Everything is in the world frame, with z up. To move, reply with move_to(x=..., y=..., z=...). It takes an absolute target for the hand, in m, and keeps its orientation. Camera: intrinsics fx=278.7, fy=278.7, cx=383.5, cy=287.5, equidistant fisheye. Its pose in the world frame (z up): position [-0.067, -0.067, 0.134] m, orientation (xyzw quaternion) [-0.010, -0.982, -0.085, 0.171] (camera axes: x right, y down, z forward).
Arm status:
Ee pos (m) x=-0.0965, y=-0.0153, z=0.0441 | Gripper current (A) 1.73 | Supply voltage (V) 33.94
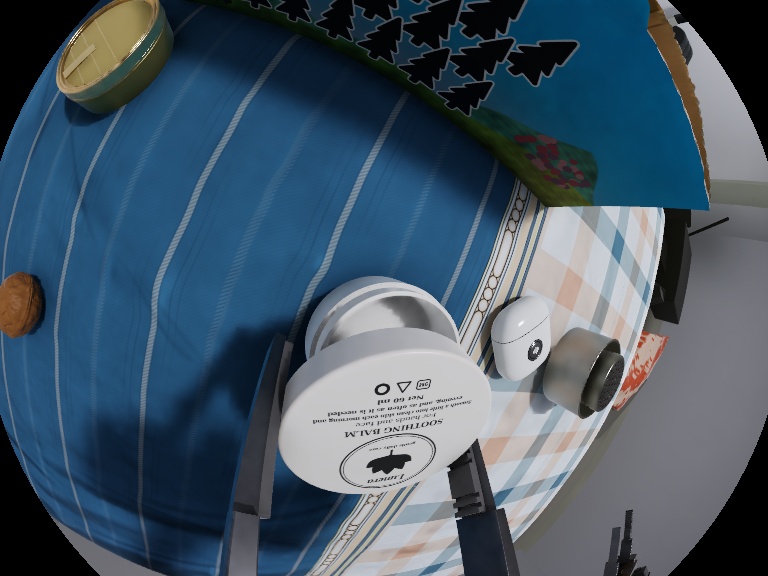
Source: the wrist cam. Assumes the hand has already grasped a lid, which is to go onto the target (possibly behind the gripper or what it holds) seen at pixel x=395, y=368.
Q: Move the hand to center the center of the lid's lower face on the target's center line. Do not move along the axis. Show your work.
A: Now at x=-0.0965, y=-0.0153, z=0.0441
Move by x=-0.0130, y=-0.0059, z=0.0000
x: -0.0965 - 0.0130 = -0.1095
y: -0.0153 - 0.0059 = -0.0212
z: 0.0441 + 0.0000 = 0.0441
So: move_to(x=-0.1095, y=-0.0212, z=0.0441)
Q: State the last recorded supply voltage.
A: 33.94 V
